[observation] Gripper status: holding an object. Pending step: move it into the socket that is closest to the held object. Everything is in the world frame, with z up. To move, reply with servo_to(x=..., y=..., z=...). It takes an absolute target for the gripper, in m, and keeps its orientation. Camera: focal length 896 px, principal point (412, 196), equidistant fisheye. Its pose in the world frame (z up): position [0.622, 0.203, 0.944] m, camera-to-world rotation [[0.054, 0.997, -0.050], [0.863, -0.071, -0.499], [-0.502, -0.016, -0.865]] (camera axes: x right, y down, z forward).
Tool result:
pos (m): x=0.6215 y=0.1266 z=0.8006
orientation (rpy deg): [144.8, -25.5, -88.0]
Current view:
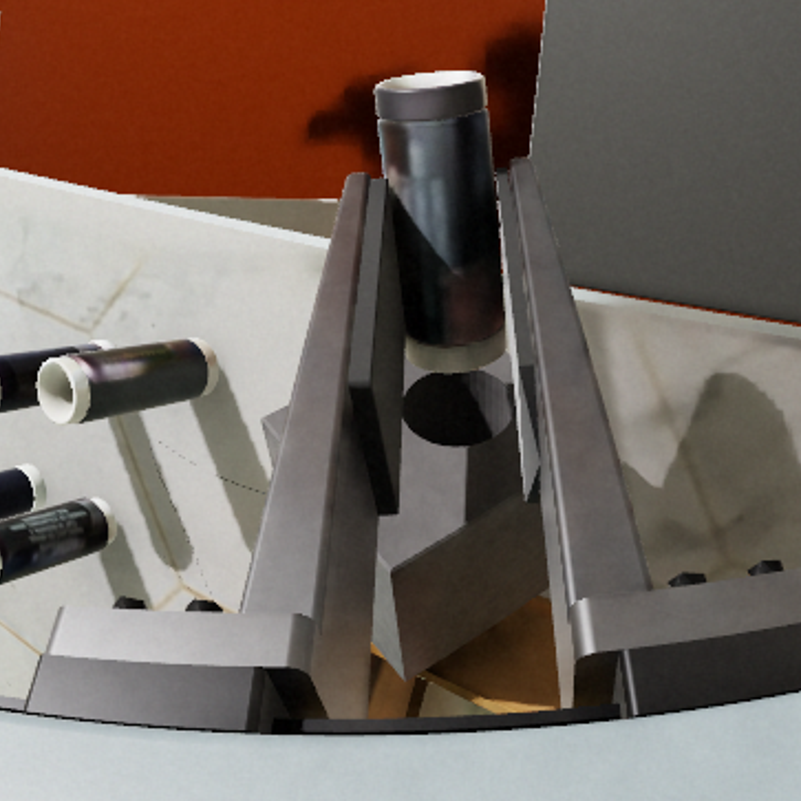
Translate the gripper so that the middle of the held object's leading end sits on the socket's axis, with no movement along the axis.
servo_to(x=0.6200, y=0.1255, z=0.7987)
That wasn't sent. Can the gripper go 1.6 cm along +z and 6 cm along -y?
servo_to(x=0.6215, y=0.0666, z=0.8166)
